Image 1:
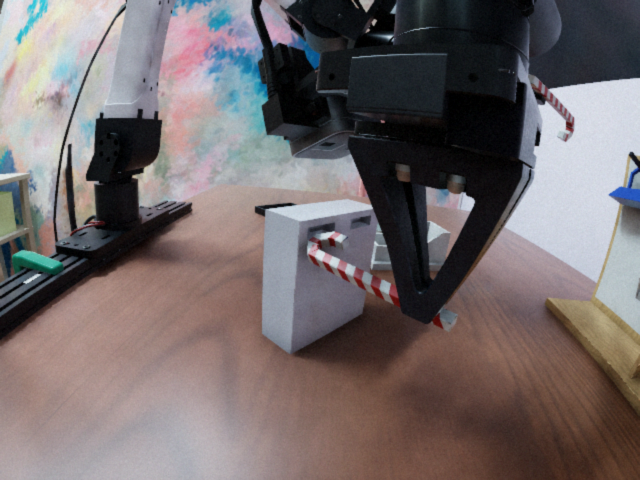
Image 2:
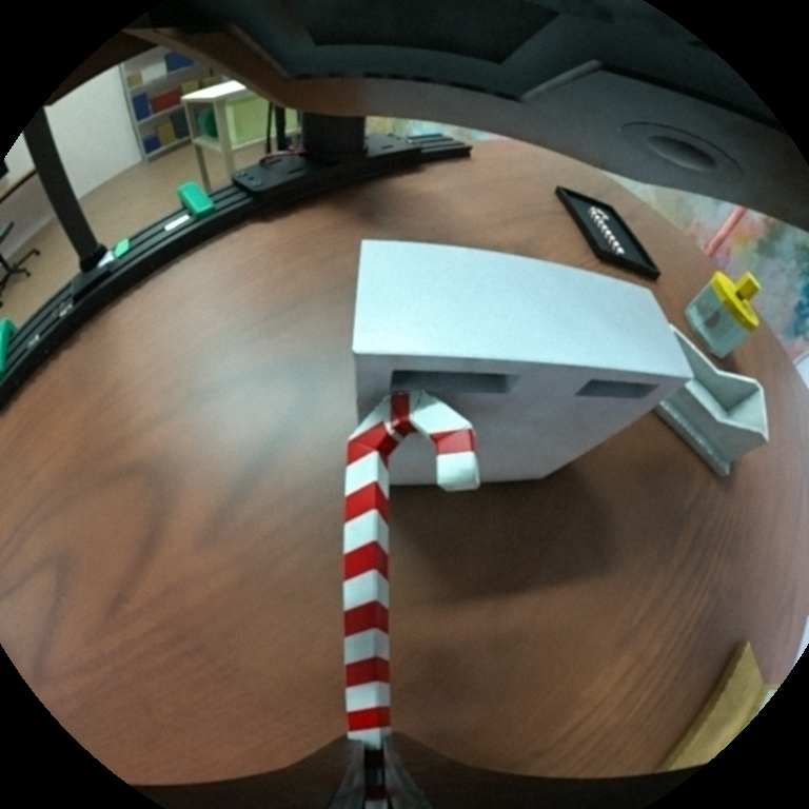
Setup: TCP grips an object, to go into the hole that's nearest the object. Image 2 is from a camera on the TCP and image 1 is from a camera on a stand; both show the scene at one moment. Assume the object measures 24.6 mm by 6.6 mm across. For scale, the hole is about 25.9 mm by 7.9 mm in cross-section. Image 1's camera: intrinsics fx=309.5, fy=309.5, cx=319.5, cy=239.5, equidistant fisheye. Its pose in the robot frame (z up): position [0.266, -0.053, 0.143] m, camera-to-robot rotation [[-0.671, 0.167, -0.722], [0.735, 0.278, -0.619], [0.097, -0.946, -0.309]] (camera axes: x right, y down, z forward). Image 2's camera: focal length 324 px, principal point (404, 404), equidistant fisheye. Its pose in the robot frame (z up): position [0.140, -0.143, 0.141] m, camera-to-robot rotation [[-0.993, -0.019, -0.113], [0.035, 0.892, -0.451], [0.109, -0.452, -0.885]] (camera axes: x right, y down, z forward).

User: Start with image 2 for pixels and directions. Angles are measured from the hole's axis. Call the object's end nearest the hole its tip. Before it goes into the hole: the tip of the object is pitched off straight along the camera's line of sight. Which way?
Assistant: Toward the lens

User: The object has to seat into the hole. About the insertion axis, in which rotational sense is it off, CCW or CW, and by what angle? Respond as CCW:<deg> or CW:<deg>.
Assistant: CCW:25

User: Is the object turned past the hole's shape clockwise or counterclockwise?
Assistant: counterclockwise

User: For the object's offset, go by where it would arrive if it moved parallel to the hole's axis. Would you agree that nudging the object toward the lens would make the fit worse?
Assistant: No

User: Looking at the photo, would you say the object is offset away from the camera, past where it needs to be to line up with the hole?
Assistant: Yes

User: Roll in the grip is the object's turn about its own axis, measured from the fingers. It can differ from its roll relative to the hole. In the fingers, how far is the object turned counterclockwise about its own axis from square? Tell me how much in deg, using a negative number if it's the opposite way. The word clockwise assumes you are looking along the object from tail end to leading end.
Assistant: 25

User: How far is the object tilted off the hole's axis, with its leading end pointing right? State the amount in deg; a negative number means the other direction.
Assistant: 2

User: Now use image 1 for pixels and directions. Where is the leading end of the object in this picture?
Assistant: (312, 241)

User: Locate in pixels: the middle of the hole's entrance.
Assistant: (321, 230)

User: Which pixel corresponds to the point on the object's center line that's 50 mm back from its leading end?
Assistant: (379, 272)

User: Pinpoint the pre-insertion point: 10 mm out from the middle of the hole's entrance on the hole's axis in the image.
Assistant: (333, 235)

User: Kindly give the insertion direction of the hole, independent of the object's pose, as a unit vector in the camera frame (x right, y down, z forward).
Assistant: [-0.73, -0.28, 0.62]

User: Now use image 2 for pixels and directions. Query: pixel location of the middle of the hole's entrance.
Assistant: (456, 382)

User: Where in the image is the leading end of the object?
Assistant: (409, 398)

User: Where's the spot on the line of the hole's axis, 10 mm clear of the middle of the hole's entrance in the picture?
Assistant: (462, 429)

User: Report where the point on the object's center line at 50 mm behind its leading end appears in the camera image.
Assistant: (413, 653)

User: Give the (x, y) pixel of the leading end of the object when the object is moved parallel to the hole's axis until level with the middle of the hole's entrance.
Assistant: (409, 394)

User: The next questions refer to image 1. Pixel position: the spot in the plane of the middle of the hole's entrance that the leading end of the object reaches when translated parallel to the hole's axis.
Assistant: (311, 241)

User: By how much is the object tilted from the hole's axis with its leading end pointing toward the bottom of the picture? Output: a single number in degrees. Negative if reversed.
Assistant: -3

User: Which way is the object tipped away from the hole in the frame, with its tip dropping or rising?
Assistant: rising
